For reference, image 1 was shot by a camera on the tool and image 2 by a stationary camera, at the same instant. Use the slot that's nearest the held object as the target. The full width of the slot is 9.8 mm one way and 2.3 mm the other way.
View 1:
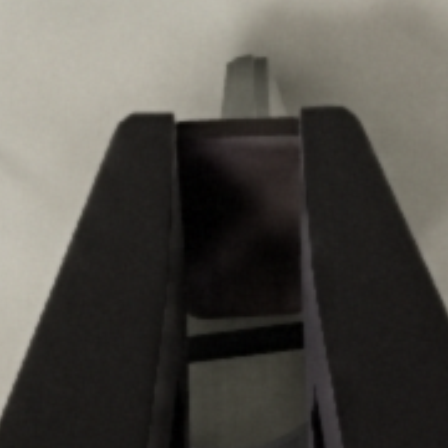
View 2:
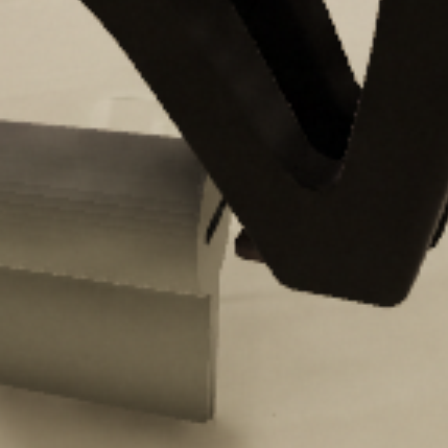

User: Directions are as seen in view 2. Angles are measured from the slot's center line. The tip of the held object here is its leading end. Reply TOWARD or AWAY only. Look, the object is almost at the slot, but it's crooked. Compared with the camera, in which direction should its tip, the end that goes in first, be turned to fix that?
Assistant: TOWARD

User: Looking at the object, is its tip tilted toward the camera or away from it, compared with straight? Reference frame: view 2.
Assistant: away

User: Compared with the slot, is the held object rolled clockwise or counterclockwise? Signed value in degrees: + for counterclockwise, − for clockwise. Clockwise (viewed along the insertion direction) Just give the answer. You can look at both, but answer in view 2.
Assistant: 1

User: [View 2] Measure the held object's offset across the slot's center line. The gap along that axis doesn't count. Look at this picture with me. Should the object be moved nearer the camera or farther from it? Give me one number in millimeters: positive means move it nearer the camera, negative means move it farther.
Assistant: -1.5 mm
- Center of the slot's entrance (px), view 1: (236, 343)
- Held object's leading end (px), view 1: (247, 309)
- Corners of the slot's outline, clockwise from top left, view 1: (169, 338), (305, 321), (305, 348), (167, 365)
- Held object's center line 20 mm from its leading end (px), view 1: (233, 129)
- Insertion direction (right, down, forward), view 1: [0.28, 0.75, 0.60]
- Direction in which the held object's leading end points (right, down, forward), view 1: [0.08, 0.71, 0.70]
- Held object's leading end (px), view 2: (243, 230)
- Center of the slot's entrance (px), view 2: (216, 219)
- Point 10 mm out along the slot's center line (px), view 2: (301, 230)
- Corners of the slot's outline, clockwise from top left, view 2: (225, 188), (226, 206), (205, 251), (205, 233)
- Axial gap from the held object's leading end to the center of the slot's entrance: 3.7 mm
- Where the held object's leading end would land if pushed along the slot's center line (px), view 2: (212, 226)
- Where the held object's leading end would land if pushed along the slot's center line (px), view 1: (260, 341)

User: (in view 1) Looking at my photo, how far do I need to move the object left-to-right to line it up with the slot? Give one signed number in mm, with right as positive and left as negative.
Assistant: -1.6 mm

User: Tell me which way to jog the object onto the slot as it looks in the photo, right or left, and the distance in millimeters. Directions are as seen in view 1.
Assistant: Left, 1.6 millimeters
